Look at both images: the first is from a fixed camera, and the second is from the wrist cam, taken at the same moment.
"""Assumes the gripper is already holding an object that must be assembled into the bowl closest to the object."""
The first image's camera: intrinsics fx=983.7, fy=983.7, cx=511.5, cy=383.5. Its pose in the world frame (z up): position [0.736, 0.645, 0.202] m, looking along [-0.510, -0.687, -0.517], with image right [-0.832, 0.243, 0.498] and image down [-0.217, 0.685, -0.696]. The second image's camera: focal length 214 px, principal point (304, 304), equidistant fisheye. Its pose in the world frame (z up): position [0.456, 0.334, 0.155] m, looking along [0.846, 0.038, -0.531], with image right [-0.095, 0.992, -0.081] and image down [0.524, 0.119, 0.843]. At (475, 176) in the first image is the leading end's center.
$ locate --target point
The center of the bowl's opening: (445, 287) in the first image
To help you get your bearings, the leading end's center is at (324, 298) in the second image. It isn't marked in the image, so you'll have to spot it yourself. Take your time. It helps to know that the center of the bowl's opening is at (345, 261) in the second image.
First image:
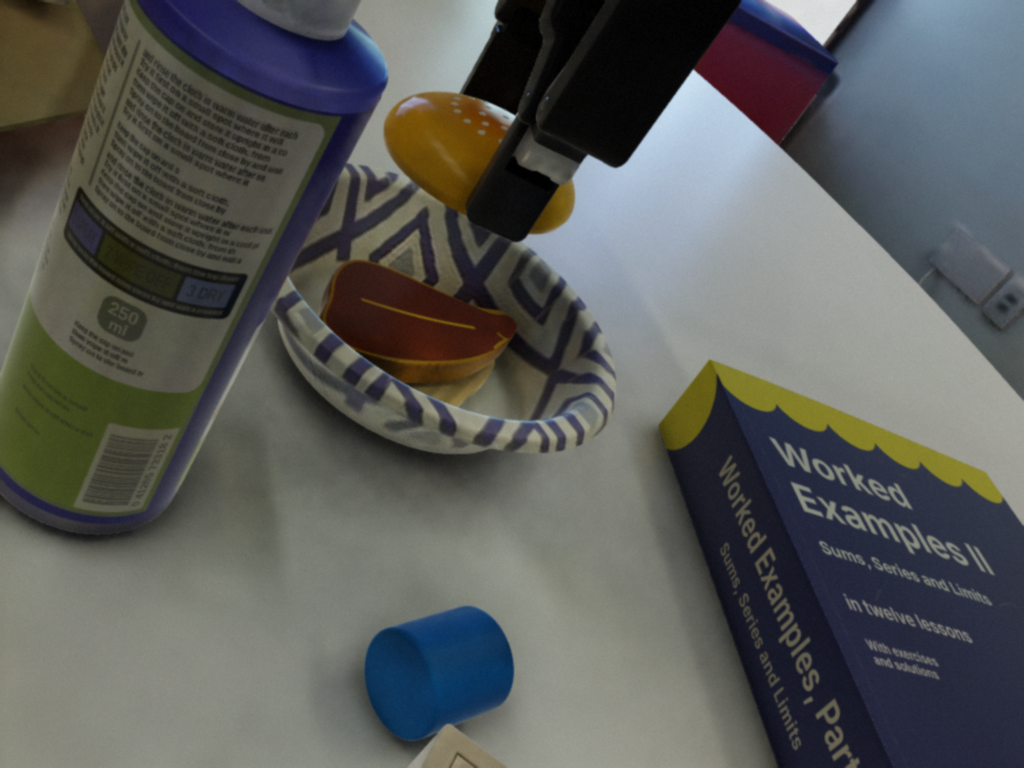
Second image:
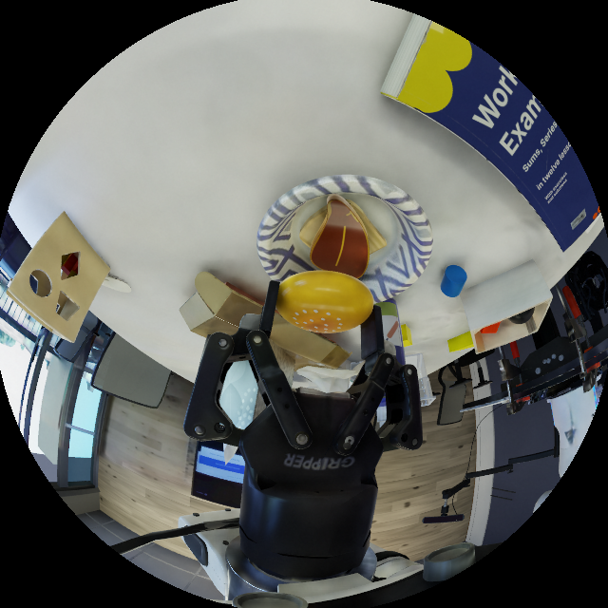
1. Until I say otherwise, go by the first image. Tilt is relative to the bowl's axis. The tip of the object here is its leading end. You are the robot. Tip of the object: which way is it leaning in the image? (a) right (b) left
a
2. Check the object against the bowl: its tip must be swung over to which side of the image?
Left
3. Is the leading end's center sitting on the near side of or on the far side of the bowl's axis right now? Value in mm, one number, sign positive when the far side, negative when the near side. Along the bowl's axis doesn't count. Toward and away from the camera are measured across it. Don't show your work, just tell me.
13.0
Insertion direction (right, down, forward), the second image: [0.08, -0.84, 0.53]
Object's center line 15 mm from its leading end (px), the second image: (322, 316)
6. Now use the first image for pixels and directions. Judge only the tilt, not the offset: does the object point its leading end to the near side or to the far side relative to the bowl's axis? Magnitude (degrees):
Far side, 1°
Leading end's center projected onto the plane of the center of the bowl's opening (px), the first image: (427, 256)
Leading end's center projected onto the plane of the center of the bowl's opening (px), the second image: (325, 261)
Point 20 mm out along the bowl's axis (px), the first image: (471, 244)
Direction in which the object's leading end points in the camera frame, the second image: [0.11, -0.87, 0.48]
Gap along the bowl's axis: 37.0 mm
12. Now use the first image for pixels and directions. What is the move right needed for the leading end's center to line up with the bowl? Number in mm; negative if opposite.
11.3
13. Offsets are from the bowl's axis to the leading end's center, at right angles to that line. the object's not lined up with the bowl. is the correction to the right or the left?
to the right
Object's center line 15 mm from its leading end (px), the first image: (493, 139)
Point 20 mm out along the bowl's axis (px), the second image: (346, 280)
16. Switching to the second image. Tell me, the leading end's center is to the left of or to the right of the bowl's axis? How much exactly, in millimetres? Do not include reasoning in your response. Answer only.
Left, 17.2 mm
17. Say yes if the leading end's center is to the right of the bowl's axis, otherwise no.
No
